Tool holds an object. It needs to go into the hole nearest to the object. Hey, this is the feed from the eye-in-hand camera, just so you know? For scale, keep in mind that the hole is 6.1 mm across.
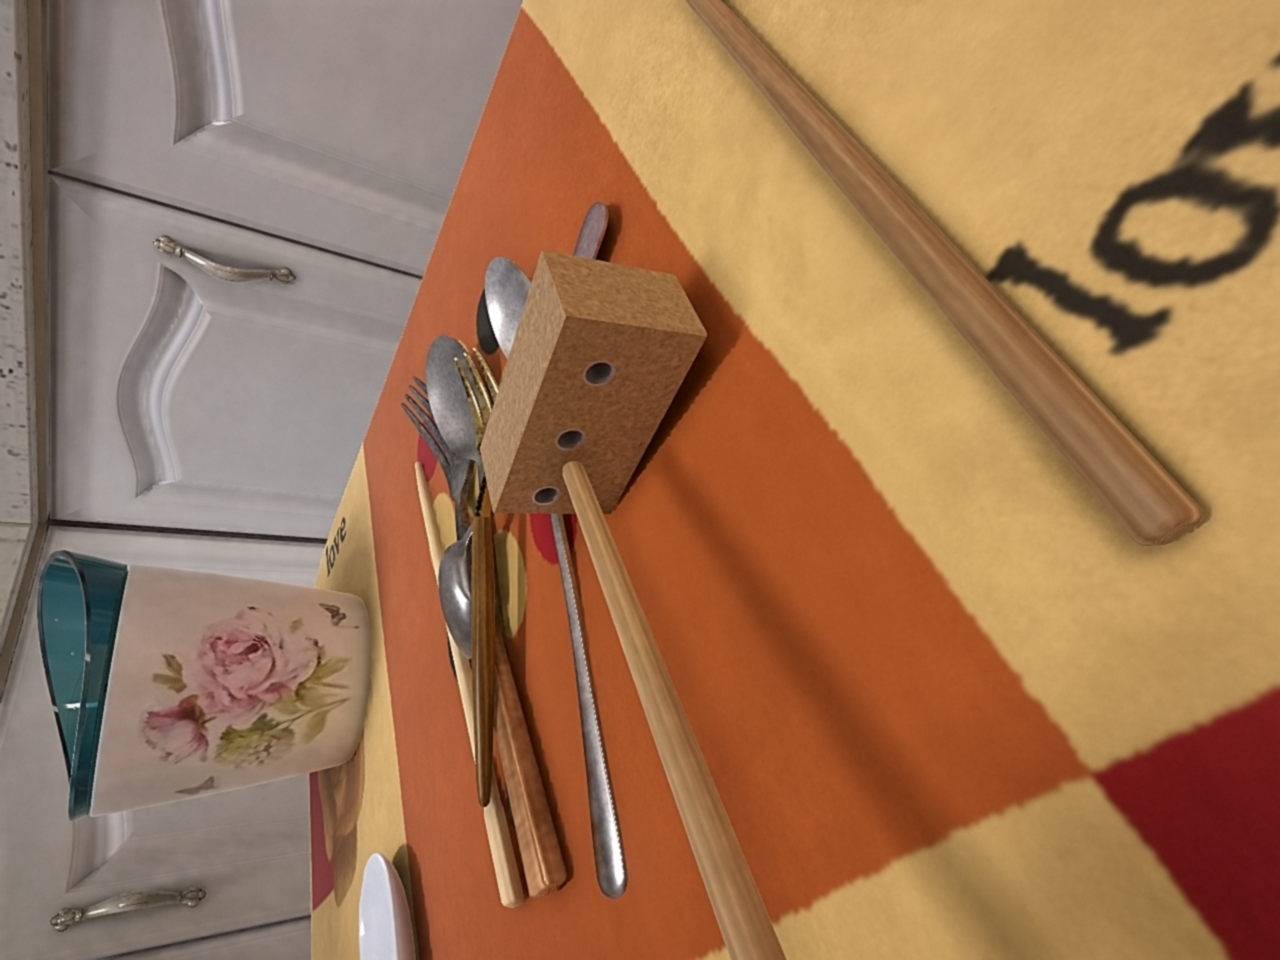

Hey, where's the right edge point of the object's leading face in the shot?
(582, 464)

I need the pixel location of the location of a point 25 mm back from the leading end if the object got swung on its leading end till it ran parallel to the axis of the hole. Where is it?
(598, 554)

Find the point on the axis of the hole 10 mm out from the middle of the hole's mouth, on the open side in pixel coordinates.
(580, 471)

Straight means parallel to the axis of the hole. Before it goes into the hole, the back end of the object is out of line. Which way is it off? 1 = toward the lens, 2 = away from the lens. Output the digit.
1

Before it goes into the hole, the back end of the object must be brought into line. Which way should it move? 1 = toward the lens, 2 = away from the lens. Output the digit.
2

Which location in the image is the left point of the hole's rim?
(558, 443)

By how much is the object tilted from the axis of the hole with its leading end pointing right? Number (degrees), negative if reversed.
-2

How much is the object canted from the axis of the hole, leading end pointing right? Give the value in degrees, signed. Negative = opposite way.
-2

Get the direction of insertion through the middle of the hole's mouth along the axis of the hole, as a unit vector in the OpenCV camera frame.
[-0.29, -0.75, 0.59]

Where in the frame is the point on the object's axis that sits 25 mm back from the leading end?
(599, 539)

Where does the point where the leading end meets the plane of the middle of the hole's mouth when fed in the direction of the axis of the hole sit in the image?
(566, 450)

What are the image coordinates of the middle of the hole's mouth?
(570, 439)

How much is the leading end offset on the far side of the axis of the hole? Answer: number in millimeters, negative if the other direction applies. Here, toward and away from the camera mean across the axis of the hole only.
3.5

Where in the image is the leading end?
(572, 468)

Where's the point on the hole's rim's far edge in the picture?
(573, 447)

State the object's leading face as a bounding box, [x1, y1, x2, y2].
[561, 459, 582, 476]

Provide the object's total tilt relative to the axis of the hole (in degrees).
12
